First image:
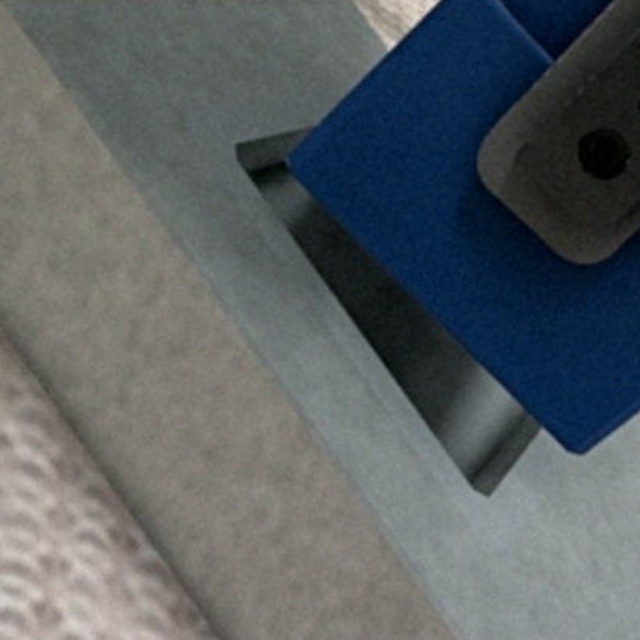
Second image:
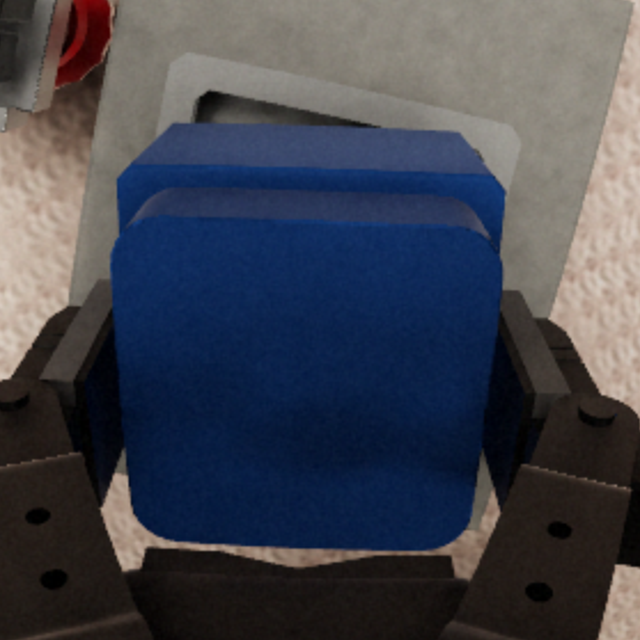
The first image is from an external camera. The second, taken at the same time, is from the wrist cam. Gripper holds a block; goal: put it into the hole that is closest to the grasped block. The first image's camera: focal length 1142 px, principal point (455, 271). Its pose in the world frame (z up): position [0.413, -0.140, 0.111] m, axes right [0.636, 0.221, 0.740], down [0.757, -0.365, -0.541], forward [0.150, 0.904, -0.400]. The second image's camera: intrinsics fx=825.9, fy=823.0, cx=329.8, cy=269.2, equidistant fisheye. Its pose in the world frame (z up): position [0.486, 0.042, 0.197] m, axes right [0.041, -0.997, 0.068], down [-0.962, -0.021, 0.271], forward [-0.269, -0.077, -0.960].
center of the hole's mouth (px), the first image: (430, 276)
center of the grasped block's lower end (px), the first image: (464, 253)
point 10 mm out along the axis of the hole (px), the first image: (474, 243)
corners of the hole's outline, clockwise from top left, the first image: (226, 145), (390, 107), (583, 374), (483, 504)
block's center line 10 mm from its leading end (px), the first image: (507, 214)
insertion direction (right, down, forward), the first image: [-0.74, 0.54, 0.40]
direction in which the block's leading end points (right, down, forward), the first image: [-0.70, 0.62, 0.35]
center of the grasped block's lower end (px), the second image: (311, 274)
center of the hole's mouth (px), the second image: (312, 266)
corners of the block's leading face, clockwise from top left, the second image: (162, 121), (470, 131), (444, 410), (172, 400)
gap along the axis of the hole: 7.3 mm
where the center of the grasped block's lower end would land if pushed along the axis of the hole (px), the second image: (309, 264)
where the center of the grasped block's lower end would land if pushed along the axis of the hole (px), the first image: (432, 276)
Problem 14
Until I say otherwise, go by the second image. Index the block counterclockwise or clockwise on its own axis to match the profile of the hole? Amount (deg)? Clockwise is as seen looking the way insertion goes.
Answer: clockwise, 11.0°
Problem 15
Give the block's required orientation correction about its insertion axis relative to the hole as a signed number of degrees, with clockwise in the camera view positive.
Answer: 11.0°
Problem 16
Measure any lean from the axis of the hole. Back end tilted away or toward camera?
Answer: away
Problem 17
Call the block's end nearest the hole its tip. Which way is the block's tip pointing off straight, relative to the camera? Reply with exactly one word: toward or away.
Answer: toward
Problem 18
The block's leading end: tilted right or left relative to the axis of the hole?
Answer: right
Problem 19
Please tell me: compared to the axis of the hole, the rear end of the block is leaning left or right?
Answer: left
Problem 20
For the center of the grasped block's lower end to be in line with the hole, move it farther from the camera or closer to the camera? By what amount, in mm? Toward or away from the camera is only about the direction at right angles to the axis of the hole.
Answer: farther, 0.4 mm
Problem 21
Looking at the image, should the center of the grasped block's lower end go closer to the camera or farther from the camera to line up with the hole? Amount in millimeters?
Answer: farther, 0.4 mm
